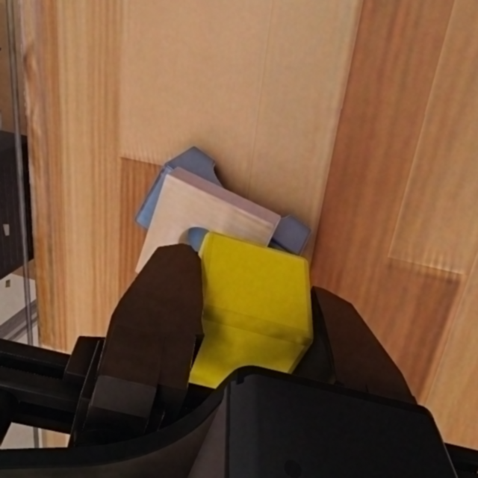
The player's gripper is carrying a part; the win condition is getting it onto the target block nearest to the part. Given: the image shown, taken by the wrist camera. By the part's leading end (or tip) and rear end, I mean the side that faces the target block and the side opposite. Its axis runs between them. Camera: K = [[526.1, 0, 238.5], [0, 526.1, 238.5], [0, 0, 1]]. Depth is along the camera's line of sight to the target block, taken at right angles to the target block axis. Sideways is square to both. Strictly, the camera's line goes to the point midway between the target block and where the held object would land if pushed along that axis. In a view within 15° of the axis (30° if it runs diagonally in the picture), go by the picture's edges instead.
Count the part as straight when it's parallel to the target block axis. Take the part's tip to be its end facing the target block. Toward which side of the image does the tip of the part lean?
Left
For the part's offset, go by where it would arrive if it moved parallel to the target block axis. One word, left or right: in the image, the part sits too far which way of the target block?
right
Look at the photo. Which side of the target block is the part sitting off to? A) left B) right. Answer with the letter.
B
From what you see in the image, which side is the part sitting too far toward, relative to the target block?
The right
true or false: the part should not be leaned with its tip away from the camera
false
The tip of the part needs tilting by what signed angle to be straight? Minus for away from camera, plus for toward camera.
-5.9°
